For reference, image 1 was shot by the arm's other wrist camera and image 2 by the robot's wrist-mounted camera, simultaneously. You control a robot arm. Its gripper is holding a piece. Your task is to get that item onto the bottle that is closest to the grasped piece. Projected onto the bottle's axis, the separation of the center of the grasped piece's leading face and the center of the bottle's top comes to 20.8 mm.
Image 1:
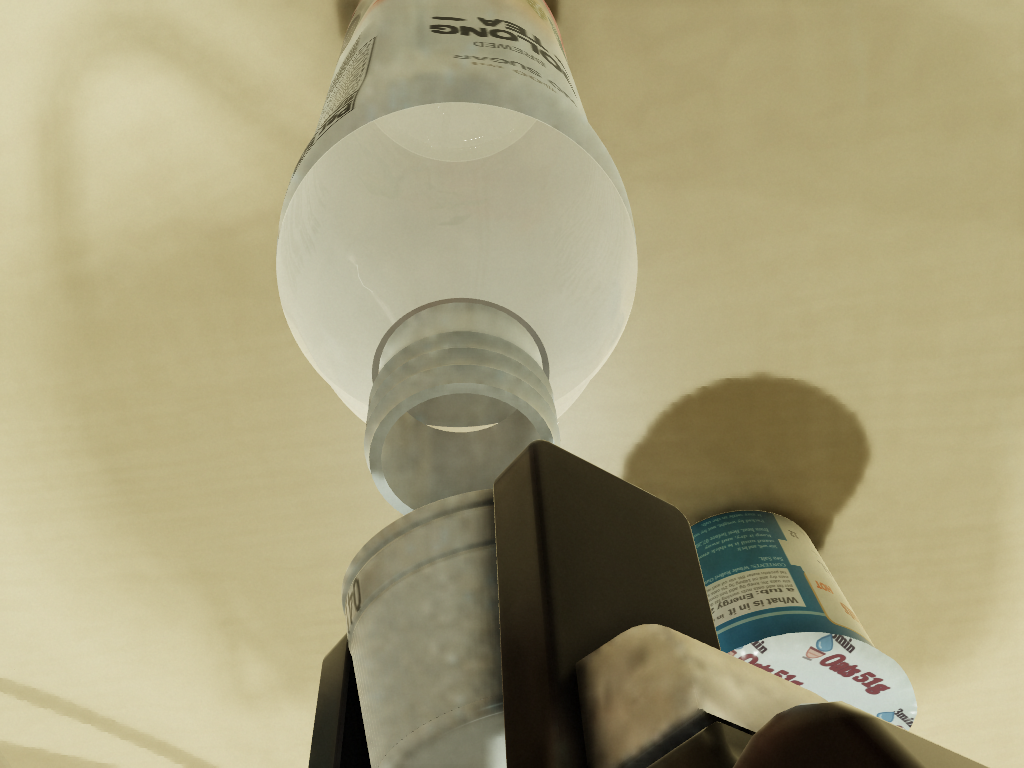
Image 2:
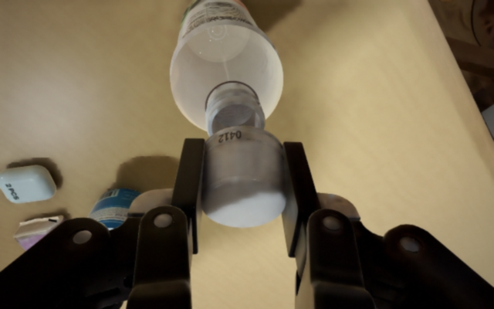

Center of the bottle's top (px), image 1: (463, 460)
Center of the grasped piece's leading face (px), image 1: (482, 574)
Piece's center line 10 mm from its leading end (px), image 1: (498, 651)
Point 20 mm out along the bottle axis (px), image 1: (465, 566)
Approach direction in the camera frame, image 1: [-0.06, -0.55, 0.84]
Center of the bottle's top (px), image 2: (236, 127)
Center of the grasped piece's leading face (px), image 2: (242, 156)
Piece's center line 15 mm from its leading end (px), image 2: (243, 186)
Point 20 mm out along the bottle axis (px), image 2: (241, 151)
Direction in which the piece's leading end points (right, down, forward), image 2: [-0.02, -0.73, 0.69]
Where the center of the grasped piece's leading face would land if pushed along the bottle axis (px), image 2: (237, 130)
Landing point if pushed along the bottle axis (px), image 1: (477, 464)
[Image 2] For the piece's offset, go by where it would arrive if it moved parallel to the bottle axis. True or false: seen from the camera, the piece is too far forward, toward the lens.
False
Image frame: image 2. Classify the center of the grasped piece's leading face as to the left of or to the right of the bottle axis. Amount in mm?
Right, 0.2 mm
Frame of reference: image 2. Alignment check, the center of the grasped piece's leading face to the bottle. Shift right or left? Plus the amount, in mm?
Left, 0.2 mm
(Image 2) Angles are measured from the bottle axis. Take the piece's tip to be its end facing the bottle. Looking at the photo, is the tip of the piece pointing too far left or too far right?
It's pointing too far right.
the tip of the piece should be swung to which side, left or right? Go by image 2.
left
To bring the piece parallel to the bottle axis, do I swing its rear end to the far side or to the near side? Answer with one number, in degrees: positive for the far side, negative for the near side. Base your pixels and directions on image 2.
-13
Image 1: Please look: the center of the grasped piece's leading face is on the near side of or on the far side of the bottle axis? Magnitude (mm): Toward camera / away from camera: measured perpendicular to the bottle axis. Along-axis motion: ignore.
Far side, 0.6 mm
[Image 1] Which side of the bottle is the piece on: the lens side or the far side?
the far side
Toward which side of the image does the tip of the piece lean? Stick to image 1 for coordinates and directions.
Left
